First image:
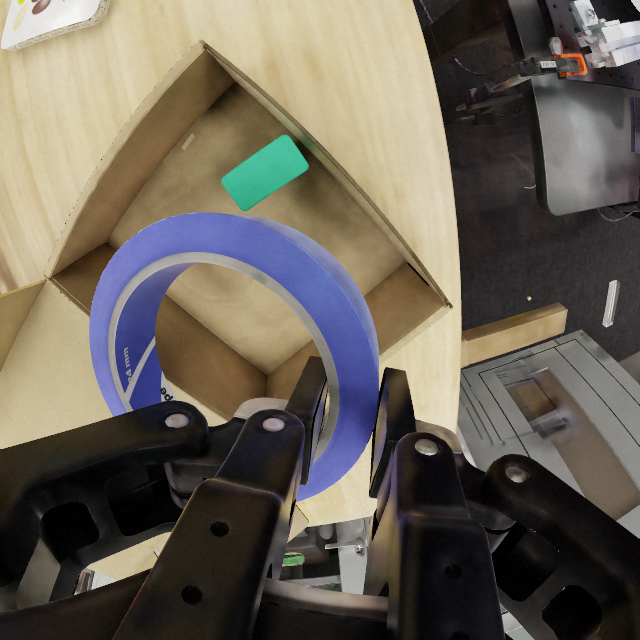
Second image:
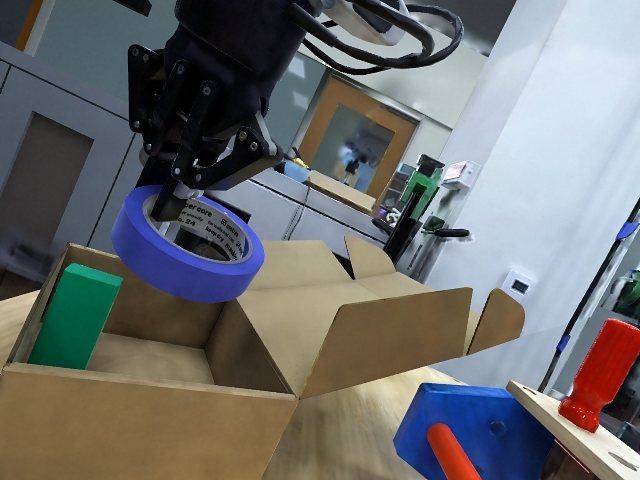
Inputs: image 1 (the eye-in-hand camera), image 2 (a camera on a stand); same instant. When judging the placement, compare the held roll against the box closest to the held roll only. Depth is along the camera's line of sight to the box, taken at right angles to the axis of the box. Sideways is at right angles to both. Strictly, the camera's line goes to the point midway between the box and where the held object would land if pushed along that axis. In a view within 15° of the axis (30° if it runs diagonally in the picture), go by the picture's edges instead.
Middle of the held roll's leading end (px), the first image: (237, 357)
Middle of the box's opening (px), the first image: (228, 285)
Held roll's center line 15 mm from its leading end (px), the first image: (220, 374)
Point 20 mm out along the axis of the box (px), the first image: (218, 304)
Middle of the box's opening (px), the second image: (166, 311)
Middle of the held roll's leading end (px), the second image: (187, 253)
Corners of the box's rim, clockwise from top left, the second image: (66, 246), (231, 290), (295, 394), (8, 361)
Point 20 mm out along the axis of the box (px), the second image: (177, 285)
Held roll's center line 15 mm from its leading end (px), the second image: (195, 237)
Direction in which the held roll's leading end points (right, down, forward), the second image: [-0.54, 0.77, 0.34]
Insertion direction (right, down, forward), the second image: [-0.42, 0.91, 0.08]
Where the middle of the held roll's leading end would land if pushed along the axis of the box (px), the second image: (166, 302)
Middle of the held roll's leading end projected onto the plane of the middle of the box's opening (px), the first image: (250, 307)

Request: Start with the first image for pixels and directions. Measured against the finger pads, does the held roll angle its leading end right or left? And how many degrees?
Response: 0°

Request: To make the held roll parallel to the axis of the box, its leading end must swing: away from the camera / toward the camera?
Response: Toward

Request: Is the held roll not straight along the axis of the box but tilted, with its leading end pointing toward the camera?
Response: No

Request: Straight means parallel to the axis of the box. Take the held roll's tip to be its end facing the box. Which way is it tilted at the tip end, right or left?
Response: right

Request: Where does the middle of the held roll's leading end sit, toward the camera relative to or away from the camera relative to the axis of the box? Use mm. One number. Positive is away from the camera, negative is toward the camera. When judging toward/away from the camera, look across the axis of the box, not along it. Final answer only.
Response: 7

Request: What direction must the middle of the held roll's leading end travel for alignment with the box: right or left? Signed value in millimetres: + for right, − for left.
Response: -14

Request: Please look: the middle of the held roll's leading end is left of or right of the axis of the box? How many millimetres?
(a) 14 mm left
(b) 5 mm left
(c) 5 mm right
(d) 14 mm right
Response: d

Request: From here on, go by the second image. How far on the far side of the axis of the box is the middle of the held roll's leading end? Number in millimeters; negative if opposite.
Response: 15
